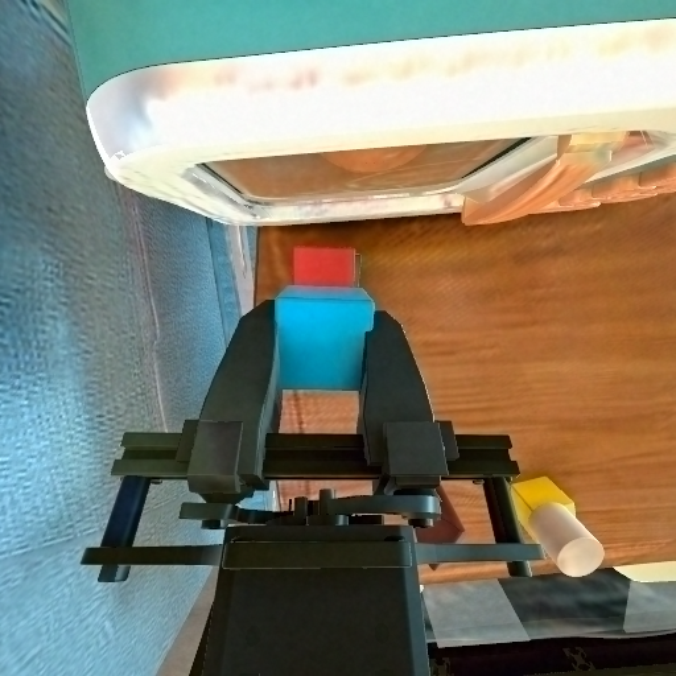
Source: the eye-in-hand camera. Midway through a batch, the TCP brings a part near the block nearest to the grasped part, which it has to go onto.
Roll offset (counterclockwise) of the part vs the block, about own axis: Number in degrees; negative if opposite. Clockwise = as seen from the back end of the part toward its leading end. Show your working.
Across its leading end, its midline runs from (285, 323) to (361, 325)
Matched to the block, that would run from (285, 323) to (361, 324)
So it's rolled about 1° clockwise
Answer: -1

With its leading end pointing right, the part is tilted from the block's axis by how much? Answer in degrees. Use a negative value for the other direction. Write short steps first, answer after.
Leading end at (324, 324)
20 mm back along its center line: (323, 339)
If it were straight, that would be at (323, 335)
The difference has a component of 0.3 px left
At about 3.06 px/mm, that's 0.3 / 3.06 = 0.1 mm
Its back end leans asin(0.1 / 20) = 0° that way
Answer: 0

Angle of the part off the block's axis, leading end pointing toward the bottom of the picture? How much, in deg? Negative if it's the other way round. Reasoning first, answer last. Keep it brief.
Leading end at (324, 324)
20 mm back along its center line: (323, 339)
If it were straight, that would be at (323, 335)
The difference has a component of 3.3 px toward the bottom of the picture
At about 2.98 px/mm, that's 3.3 / 2.98 = 1.1 mm
Its back end leans asin(1.1 / 20) = 3° that way, so its leading end points toward the top of the picture
Answer: -3

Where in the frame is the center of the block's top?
(323, 311)

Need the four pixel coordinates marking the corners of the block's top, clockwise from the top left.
(291, 246), (355, 247), (351, 370), (293, 369)

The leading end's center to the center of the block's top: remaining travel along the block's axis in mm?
Hard to tell from nearly end-on: about 28 to 45 mm. A look from the side would help.

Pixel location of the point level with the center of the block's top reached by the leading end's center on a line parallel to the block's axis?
(324, 311)
